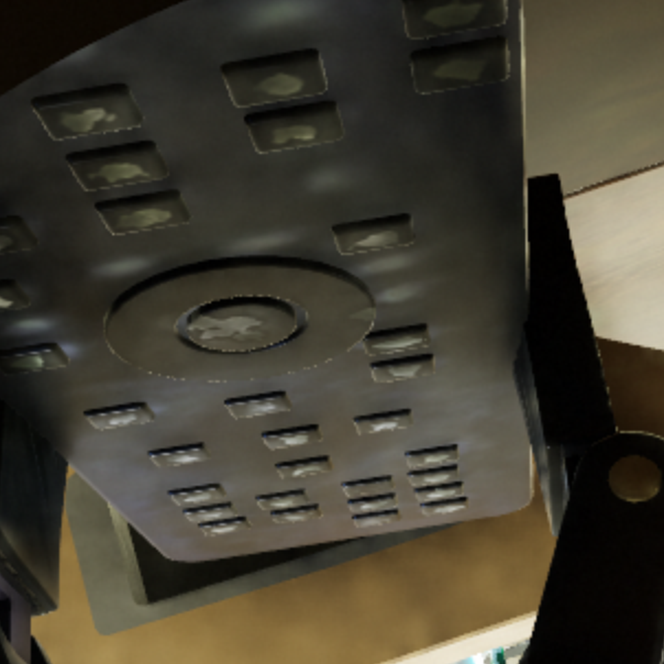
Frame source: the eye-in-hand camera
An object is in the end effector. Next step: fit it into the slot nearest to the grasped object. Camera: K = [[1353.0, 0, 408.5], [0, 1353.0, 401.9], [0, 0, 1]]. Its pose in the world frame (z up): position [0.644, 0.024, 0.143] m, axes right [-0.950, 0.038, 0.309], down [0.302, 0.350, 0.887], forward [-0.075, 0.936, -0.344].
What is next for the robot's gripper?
Tilt the object's tail end 3° to the right, pivoting on its leading end. Turn it 11° anticlockwise, as seen from its tail end. Move the object 9.5 mm to the left and 4.6 mm away from the viewer. Then push it straight in.

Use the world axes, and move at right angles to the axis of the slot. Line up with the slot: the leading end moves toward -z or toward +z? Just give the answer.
-z

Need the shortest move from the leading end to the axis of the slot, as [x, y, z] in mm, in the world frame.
[9.6, 0.0, -4.3]

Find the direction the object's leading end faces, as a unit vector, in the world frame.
[-0.05, 1.00, 0.02]

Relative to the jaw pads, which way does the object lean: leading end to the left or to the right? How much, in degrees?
Right, 1°
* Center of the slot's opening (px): [287, 487]
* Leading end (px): [344, 475]
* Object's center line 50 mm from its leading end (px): [291, 356]
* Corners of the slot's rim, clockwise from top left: [100, 474], [430, 368], [477, 499], [136, 612]
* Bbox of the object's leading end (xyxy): [175, 386, 521, 566]
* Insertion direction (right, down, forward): [0.04, 0.35, 0.94]
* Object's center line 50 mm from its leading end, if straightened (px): [311, 357]
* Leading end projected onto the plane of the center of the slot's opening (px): [349, 493]
